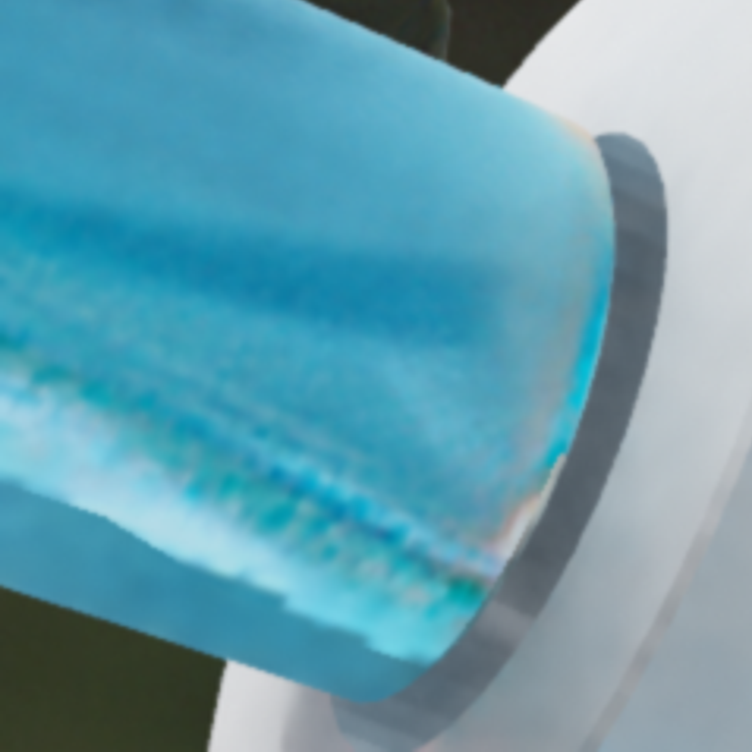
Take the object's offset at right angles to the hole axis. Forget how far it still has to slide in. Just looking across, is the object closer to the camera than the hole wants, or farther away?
farther away
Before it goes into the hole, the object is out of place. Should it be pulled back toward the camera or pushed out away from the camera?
Pulled back
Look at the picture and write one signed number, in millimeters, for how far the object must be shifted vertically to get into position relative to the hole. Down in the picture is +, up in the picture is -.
+1.2 mm
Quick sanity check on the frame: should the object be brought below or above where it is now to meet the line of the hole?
Below
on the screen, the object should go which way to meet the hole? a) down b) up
a
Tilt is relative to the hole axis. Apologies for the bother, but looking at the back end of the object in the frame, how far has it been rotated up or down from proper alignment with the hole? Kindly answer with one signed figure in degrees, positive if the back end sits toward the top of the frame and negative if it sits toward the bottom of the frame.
-3°
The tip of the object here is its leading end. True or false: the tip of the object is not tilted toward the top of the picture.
False
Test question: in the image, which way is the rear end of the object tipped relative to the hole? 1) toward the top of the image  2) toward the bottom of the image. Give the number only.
2
